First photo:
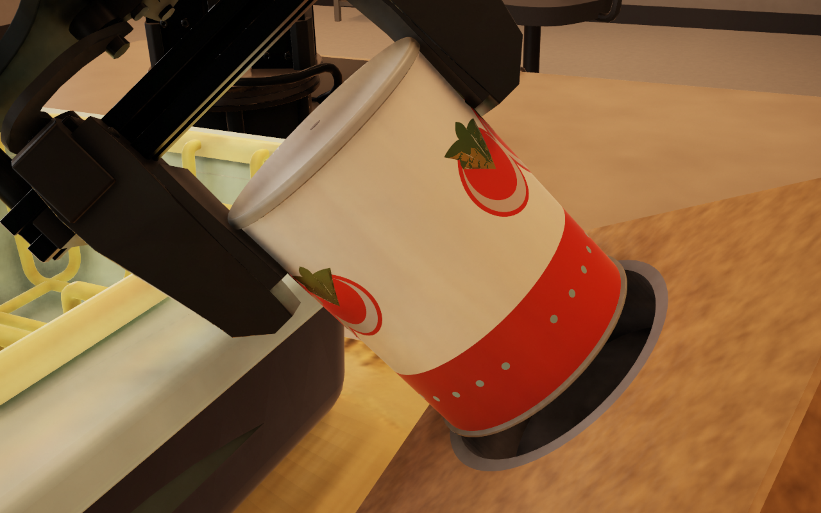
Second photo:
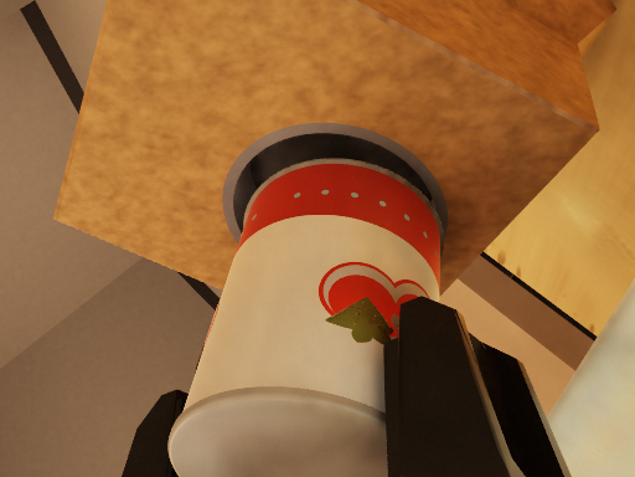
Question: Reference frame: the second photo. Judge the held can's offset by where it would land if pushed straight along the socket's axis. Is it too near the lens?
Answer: No
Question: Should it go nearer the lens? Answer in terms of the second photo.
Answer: Yes
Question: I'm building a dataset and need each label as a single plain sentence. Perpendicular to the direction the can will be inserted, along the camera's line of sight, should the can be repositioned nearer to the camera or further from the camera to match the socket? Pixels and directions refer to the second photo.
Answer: It should be repositioned nearer to the camera.
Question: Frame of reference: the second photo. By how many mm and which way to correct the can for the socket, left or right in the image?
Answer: 3 mm left
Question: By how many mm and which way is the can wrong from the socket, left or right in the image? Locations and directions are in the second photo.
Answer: 3 mm right
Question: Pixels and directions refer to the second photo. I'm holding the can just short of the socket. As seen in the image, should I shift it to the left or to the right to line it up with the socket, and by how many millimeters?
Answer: To the left, 3 mm
